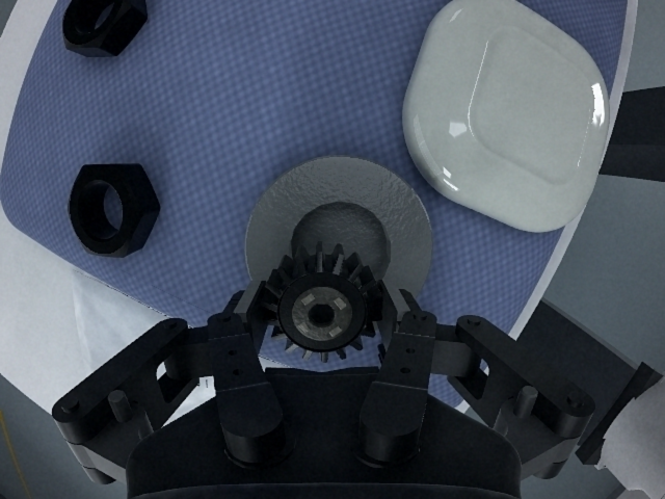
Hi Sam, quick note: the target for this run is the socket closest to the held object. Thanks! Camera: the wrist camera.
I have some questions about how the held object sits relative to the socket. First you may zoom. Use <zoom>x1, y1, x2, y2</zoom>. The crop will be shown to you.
<zoom>210, 180, 430, 400</zoom>
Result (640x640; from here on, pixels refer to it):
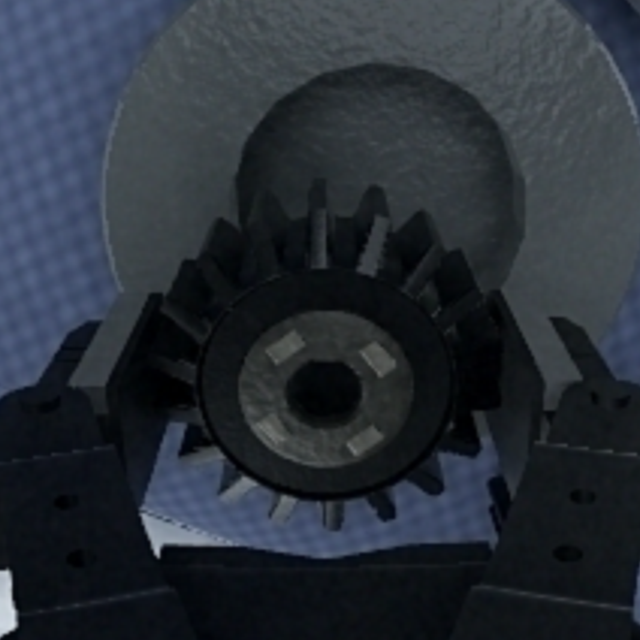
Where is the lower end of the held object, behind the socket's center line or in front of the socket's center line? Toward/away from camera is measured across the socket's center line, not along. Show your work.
Leading end at x=326, y=333, socket at x=378, y=213
Gap along the axis ≈ 21.5 mm
Pushed straight in, it lands at x=327, y=289
Its miss has a component of 72.8 px away from the viewer
Scale that way ≈ 5.25 px/mm
Offset = 72.8 / 5.25 = 13.9 mm
Answer: Behind
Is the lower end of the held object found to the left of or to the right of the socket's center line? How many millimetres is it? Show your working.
Leading end at x=326, y=333, socket at x=378, y=213
Gap along the axis ≈ 21.5 mm
Pushed straight in, it lands at x=327, y=289
Its miss has a component of 56.4 px to the left
Scale that way ≈ 5.5 px/mm
Offset = 56.4 / 5.5 = 10.3 mm
Answer: 10.3 mm left
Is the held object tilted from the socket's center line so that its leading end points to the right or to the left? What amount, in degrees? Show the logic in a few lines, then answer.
Leading end at x=326, y=333
20 mm back along its center line: x=326, y=386
If it were straight, that would be at x=325, y=384
The difference has a component of 0.6 px to the right
At about 6.96 px/mm, that's 0.6 / 6.96 = 0.1 mm
Its rear end leans asin(0.1 / 20) = 0° that way
Answer: 0°
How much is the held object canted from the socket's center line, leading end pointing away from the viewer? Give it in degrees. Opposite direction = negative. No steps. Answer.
-1
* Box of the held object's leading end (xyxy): [169, 177, 483, 471]
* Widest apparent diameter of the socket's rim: 299 px
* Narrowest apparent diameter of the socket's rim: 286 px
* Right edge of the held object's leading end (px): x=485, y=321
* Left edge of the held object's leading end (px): x=168, y=341
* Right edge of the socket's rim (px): x=527, y=203
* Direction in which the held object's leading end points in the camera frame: [-0.03, -0.25, 0.97]
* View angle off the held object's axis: 22°
